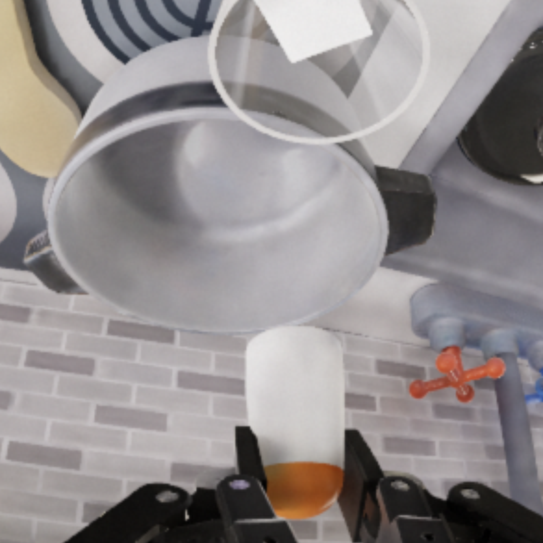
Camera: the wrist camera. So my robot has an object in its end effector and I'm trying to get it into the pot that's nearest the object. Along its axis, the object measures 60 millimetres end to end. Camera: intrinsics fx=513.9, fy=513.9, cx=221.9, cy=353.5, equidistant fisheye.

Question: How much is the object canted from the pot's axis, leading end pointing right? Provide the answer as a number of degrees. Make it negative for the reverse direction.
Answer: 0

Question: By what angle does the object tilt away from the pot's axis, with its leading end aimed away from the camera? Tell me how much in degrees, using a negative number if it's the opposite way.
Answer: 1

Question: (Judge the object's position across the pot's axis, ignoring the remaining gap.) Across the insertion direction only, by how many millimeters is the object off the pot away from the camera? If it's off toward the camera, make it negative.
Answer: +15 mm

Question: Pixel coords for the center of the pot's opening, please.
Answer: [216, 251]

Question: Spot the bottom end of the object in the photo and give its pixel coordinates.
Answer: [293, 348]

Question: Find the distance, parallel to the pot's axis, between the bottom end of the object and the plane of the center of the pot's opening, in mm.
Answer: 32 mm

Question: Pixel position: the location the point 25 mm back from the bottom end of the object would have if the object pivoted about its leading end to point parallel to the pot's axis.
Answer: [295, 414]

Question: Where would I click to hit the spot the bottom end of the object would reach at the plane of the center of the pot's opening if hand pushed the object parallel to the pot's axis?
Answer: [290, 276]
